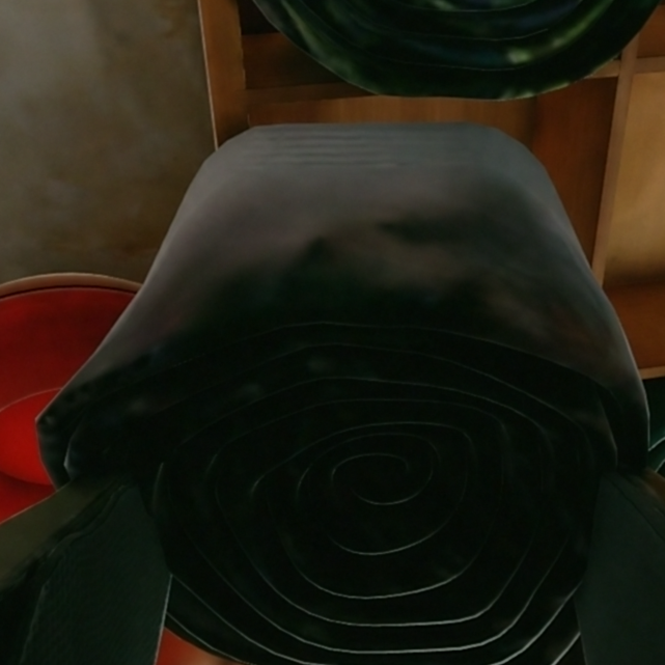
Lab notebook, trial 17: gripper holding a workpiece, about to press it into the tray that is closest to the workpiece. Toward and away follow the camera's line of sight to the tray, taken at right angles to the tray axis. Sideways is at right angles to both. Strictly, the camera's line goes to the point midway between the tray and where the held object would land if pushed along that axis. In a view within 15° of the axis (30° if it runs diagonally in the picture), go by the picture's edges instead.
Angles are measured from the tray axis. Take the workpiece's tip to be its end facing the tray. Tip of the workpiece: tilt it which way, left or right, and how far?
11° to the left
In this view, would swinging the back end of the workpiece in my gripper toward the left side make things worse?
Yes
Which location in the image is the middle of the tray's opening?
(434, 260)
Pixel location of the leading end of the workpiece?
(368, 300)
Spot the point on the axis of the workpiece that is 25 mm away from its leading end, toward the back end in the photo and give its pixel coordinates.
(368, 365)
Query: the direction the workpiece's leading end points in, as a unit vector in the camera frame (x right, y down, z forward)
[0.03, -0.57, 0.82]
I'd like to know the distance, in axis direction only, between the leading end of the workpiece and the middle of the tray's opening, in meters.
0.0145
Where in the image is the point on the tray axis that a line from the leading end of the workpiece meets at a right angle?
(450, 290)
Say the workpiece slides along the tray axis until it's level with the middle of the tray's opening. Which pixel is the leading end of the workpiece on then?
(357, 269)
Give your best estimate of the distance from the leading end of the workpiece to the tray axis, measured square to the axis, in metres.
0.0187
